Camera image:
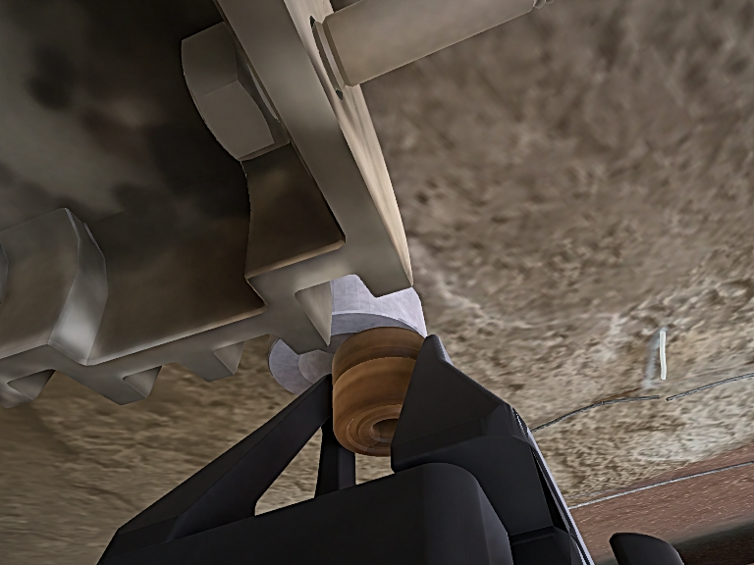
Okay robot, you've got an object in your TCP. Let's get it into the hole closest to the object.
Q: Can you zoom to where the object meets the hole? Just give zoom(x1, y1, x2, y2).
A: zoom(200, 190, 520, 510)
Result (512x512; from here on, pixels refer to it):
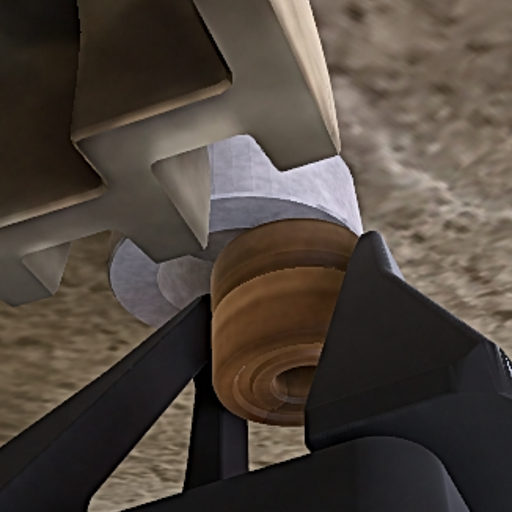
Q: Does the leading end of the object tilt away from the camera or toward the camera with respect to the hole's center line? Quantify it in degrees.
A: 4.7° away
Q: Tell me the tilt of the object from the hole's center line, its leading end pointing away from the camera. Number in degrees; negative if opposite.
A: 4.7
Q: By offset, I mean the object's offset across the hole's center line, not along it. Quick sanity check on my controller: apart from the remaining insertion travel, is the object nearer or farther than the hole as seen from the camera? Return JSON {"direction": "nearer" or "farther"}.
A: {"direction": "nearer"}
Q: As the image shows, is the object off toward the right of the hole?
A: Yes
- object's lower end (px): x=292, y=269
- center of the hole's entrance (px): x=240, y=277
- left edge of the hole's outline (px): x=158, y=285
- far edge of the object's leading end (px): x=294, y=316
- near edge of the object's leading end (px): x=290, y=214
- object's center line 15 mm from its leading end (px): x=299, y=331
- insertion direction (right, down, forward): [-0.09, -0.72, 0.68]
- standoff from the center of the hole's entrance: 3 mm
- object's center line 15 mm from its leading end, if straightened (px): x=300, y=335
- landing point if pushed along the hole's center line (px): x=291, y=258
